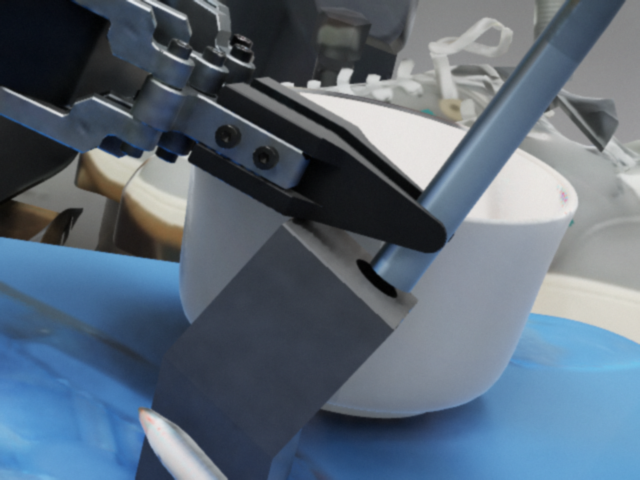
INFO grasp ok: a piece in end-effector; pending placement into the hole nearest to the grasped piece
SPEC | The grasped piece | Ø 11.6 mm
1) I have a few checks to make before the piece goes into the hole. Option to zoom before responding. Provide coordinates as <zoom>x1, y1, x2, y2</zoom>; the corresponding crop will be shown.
<zoom>260, 90, 490, 320</zoom>
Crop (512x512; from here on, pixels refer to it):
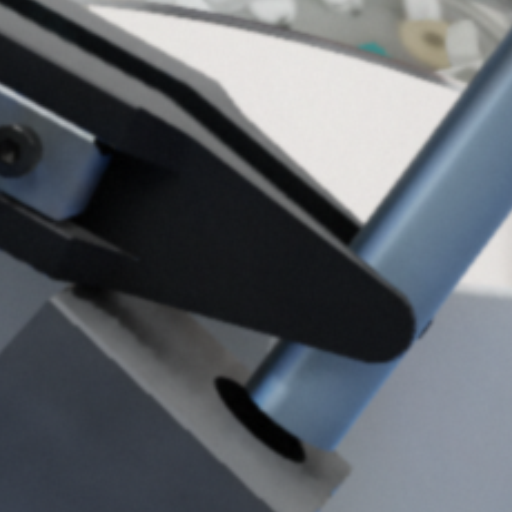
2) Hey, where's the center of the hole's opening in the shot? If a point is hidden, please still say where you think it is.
[260, 419]
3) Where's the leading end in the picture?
[290, 416]
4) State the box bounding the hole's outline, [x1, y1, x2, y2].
[214, 377, 306, 462]
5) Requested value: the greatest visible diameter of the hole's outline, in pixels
121
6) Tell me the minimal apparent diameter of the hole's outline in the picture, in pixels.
32
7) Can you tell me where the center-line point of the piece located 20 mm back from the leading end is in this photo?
[401, 266]
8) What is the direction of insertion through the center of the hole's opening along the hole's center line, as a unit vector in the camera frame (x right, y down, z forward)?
[-0.65, 0.71, 0.27]
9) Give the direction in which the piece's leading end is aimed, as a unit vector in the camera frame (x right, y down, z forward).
[-0.57, 0.78, 0.25]
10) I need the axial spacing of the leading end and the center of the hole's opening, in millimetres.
2.7
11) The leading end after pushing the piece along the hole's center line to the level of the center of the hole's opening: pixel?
[273, 434]
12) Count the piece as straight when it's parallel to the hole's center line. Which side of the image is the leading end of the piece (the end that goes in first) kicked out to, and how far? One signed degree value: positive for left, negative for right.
-6°
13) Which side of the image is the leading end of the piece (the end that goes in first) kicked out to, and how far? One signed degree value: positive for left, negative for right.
-6°
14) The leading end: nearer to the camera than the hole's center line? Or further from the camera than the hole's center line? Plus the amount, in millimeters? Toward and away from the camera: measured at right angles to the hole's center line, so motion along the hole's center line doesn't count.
0.6 mm nearer
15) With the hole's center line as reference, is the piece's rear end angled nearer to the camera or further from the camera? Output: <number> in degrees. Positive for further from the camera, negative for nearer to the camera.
1
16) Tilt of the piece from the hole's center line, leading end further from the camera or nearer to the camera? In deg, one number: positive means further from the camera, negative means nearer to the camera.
-1
